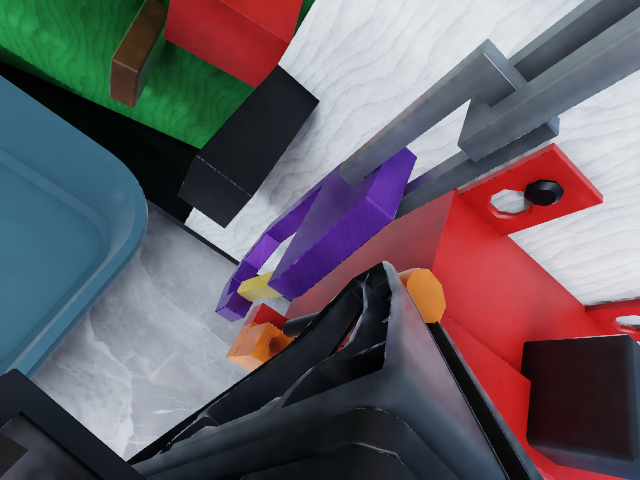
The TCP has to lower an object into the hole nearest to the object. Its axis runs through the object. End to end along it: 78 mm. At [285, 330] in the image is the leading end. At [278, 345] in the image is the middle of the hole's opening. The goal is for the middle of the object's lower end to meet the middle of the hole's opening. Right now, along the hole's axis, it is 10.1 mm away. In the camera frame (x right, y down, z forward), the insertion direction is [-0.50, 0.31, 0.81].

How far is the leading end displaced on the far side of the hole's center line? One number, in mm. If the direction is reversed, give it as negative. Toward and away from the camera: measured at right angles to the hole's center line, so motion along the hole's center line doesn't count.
-0.3
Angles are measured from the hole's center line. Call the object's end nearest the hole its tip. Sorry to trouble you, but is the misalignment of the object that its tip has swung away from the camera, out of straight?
No
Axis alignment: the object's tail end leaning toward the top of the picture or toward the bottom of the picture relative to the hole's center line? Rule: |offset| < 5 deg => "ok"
ok
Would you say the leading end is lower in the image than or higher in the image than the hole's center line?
Higher
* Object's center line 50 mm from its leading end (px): [360, 311]
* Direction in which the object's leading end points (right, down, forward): [-0.57, 0.31, 0.76]
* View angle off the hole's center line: 24 deg
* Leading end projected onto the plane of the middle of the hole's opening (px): [276, 332]
